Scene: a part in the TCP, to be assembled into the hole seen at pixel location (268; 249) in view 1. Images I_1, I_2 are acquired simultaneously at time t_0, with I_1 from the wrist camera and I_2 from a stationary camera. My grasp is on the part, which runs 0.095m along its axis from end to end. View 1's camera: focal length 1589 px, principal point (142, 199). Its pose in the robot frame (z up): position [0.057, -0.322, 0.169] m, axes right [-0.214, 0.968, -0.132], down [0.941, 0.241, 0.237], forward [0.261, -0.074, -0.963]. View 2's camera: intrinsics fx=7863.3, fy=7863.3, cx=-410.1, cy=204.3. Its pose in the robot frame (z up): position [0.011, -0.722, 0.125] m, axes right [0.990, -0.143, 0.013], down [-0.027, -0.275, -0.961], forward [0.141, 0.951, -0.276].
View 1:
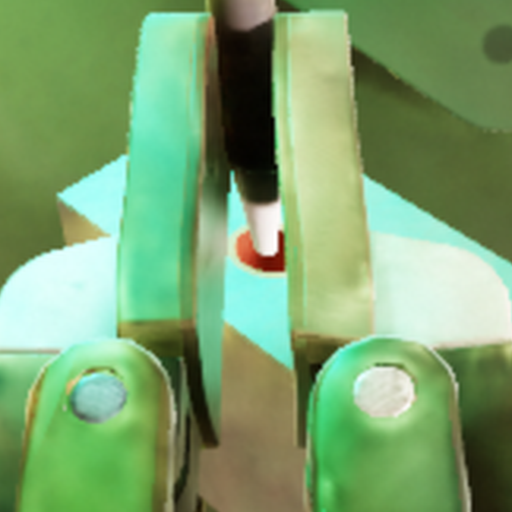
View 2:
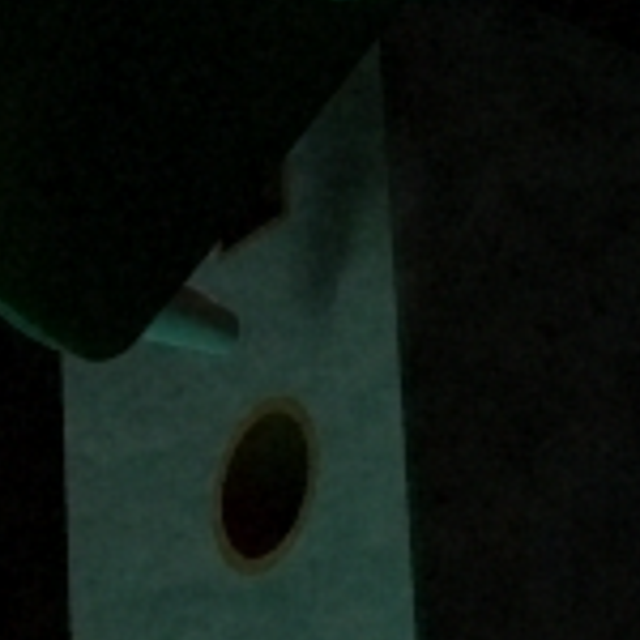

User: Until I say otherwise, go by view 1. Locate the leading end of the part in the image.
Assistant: (265, 249)
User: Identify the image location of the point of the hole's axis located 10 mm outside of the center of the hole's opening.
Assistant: (260, 182)
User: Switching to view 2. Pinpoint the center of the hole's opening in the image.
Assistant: (265, 484)
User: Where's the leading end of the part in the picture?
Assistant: (230, 333)
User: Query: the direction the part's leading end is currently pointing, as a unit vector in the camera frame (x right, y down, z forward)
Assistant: [0.81, 0.32, 0.49]
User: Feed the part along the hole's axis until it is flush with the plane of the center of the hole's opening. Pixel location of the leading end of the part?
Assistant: (314, 368)
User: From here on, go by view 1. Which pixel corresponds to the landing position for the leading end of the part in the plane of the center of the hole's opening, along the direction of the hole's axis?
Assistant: (270, 290)
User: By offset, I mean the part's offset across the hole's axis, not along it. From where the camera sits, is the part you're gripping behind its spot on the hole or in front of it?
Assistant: In front
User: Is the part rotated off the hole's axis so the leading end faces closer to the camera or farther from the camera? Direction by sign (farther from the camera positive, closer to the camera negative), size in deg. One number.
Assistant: -1
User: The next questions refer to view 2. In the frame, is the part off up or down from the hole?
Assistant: up
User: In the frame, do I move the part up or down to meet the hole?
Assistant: down
